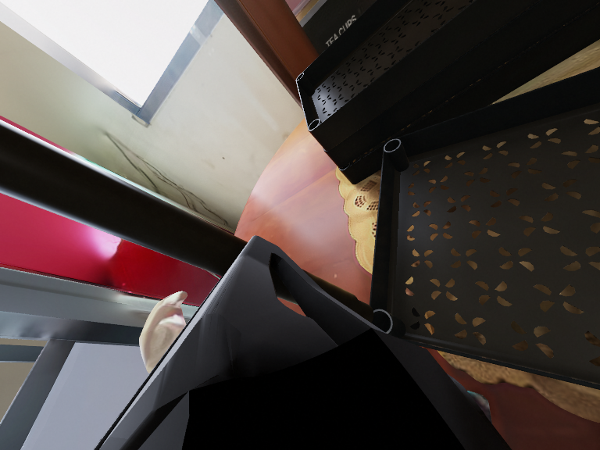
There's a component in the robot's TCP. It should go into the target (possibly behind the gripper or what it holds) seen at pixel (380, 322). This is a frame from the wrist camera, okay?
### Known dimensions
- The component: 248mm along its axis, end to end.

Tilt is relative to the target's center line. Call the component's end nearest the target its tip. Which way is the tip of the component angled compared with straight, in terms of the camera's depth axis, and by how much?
Toward the camera, 12°
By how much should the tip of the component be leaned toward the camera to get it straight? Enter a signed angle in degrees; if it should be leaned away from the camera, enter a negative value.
-12°
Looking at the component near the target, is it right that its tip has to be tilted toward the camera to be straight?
No
